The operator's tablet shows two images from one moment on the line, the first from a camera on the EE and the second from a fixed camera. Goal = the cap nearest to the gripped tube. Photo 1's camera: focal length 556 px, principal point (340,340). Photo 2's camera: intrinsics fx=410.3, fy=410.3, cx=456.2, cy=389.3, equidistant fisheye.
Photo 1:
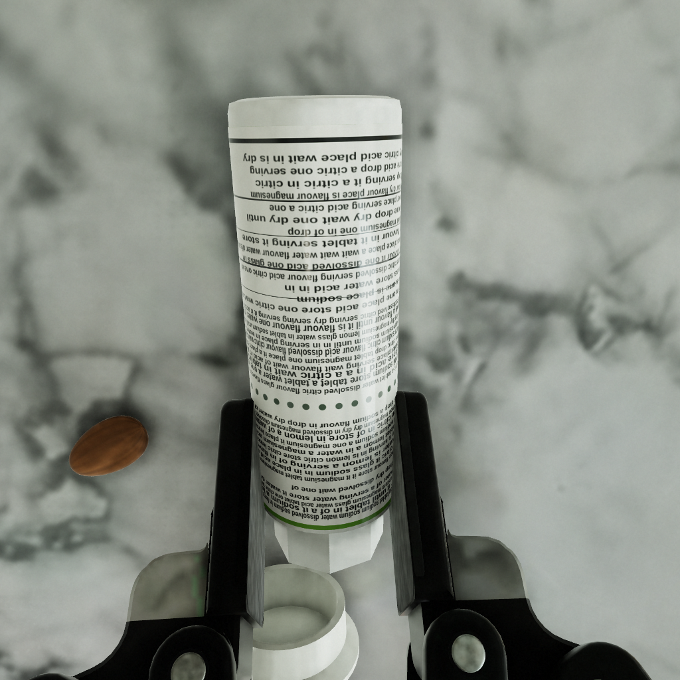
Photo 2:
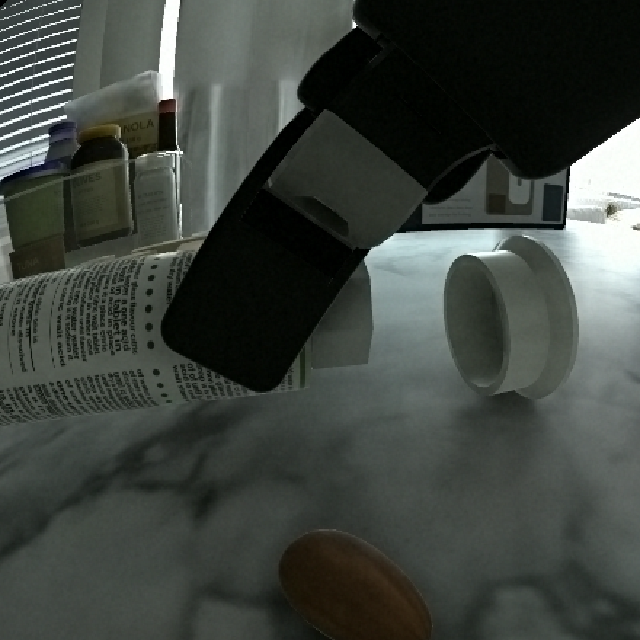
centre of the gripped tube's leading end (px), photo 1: (329,533)
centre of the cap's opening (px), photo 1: (284,602)
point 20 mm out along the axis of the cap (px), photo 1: (280,527)
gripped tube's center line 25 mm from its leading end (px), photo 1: (325,435)
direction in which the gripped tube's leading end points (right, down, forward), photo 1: [0.02, 0.93, 0.36]
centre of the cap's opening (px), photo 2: (471,325)
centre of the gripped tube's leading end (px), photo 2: (359,309)
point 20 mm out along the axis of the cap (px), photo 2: (374,342)
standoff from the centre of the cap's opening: 20.0 mm
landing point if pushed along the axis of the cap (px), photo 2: (448,296)
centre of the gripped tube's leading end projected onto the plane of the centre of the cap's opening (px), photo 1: (331,610)

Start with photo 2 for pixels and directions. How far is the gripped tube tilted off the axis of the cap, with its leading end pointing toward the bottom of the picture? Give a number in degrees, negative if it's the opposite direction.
6

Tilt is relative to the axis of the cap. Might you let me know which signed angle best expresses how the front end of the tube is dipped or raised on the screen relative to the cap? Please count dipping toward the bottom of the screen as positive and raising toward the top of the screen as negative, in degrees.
+6°

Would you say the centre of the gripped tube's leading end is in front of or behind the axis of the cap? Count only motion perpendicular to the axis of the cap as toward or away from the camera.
behind

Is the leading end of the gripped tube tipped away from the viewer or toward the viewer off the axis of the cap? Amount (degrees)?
3° away

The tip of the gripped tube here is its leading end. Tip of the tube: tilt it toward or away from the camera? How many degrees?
Toward, 3°
